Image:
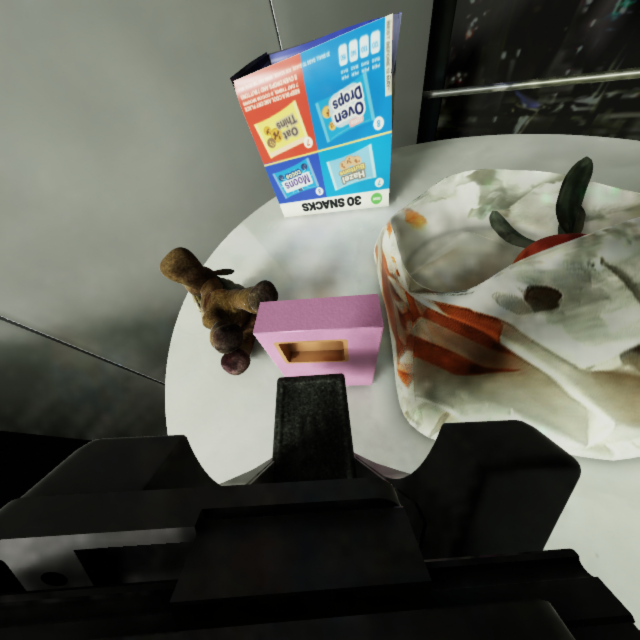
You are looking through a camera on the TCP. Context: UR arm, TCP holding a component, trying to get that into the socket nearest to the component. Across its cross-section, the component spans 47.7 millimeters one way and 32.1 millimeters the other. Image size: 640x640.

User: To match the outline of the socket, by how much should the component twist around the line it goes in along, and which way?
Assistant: Anticlockwise, 5°.
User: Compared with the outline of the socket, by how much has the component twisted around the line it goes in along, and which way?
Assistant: Clockwise, 5°.
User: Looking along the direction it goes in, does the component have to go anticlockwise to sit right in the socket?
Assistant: Yes
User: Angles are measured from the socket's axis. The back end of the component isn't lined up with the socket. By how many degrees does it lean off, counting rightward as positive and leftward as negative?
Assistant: +4°
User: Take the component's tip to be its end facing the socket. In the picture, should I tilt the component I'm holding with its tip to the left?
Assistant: No
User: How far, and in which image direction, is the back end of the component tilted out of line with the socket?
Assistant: 4° to the right
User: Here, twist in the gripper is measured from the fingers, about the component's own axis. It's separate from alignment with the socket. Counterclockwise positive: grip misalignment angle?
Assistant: +4°
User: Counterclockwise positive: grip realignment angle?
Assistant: -4°
